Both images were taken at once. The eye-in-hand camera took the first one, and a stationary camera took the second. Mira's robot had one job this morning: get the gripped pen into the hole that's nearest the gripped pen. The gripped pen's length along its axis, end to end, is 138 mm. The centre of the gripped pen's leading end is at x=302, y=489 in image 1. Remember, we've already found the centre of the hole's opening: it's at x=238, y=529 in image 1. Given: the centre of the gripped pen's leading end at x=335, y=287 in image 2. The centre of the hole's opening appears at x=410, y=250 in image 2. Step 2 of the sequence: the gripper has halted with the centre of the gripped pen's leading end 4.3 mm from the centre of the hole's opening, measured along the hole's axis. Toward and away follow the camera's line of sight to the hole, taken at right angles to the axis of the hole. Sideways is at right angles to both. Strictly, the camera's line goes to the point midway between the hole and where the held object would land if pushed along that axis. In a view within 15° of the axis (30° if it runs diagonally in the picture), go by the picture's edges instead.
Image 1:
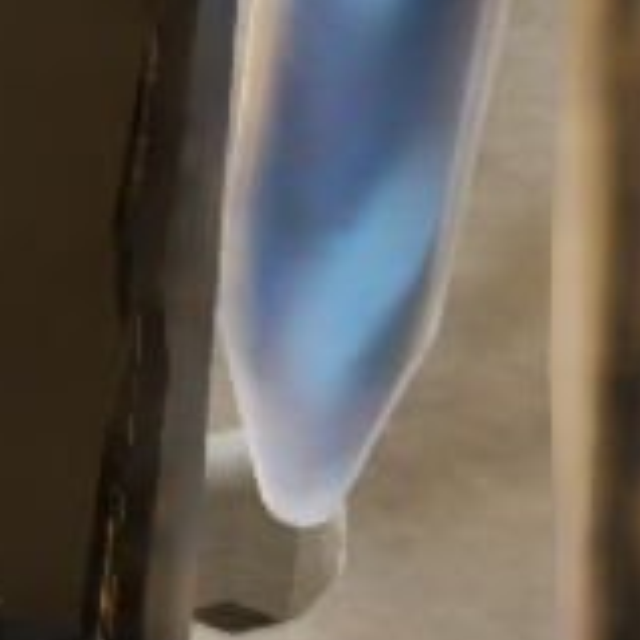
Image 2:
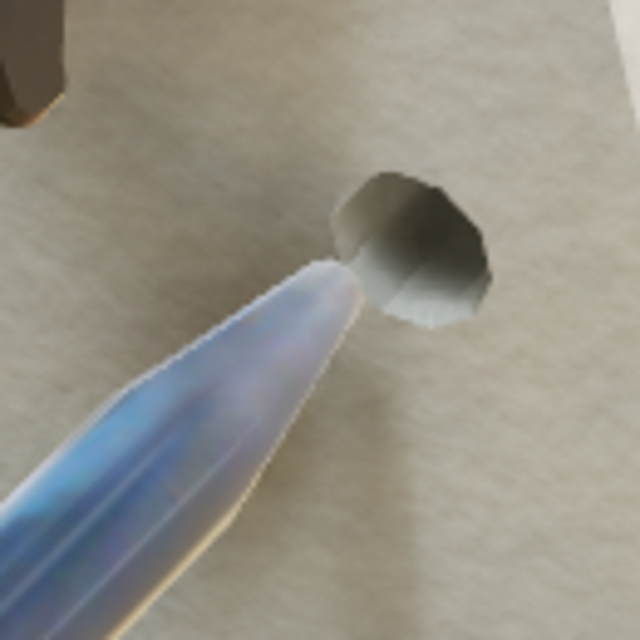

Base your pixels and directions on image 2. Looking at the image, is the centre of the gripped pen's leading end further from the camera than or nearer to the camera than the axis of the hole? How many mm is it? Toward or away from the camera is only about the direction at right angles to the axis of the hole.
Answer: 2.4 mm further
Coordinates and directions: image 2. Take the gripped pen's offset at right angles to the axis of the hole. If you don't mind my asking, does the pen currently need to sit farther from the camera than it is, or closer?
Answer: closer
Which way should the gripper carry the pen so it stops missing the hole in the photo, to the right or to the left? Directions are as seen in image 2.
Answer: It should carry it to the right.
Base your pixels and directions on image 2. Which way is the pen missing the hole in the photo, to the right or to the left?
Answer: It's missing it to the left.
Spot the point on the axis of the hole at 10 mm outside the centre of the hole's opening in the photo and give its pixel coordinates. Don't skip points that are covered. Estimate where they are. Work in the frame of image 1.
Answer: x=246, y=437
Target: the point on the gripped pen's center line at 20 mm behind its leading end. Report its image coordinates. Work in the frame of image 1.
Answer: x=322, y=288
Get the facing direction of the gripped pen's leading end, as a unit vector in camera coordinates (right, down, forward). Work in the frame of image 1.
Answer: [-0.06, 0.59, 0.80]
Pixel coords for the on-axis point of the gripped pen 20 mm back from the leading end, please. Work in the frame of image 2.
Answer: x=171, y=462
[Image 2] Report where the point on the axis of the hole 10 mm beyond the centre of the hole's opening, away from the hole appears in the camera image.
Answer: x=330, y=334
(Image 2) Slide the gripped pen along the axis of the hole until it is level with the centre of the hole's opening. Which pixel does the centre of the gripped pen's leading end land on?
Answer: x=369, y=251
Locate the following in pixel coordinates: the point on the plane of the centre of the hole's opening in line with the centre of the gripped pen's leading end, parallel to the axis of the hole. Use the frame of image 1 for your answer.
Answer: x=298, y=527
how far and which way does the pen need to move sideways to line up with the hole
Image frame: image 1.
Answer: 2.9 mm left
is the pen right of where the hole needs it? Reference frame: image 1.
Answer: yes
